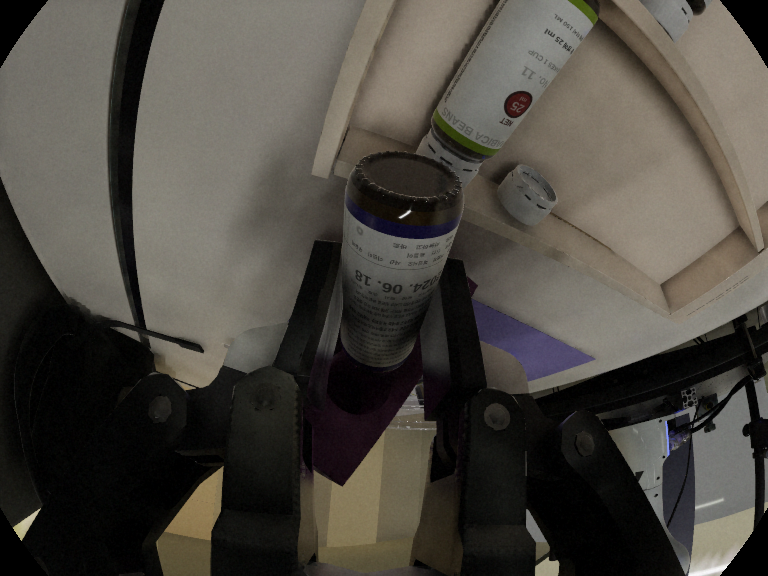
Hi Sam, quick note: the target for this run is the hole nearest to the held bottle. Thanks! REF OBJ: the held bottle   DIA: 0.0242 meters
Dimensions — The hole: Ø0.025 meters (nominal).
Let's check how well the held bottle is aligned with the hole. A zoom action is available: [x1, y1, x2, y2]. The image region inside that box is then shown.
[270, 130, 630, 490]
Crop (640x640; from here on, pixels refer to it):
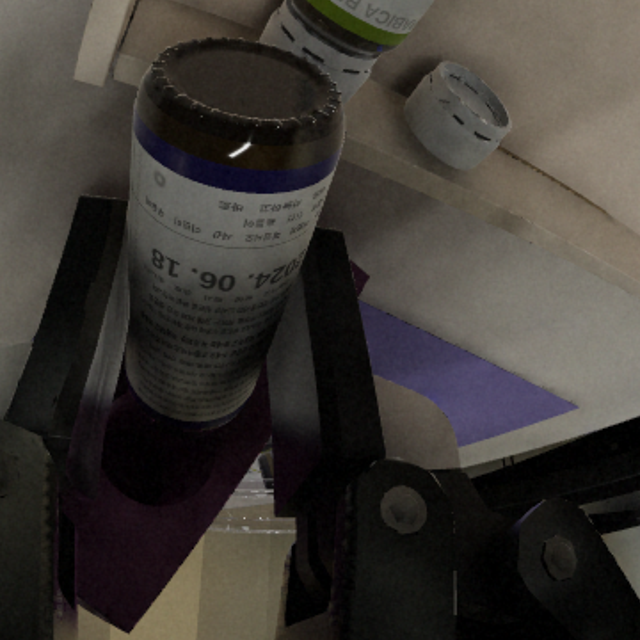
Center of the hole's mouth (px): (157, 445)
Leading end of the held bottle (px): (185, 398)
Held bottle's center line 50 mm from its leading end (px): (221, 211)
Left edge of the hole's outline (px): (96, 438)
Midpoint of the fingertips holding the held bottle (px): (209, 258)
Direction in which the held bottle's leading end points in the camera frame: [-0.12, 0.66, 0.75]
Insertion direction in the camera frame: [-0.34, 0.48, 0.81]
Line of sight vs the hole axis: 20 deg
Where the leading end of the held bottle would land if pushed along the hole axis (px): (178, 404)

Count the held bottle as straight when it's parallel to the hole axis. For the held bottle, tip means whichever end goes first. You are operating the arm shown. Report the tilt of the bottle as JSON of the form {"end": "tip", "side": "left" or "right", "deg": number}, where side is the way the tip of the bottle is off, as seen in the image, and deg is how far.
{"end": "tip", "side": "right", "deg": 13}

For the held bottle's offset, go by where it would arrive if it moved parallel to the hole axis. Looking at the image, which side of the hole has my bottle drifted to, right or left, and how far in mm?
Right, 4.2 mm

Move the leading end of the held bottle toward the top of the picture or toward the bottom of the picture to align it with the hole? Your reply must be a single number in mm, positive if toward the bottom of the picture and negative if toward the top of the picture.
9.2

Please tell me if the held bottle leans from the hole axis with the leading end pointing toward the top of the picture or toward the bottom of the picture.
Down

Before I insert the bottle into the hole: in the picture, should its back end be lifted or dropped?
Dropped
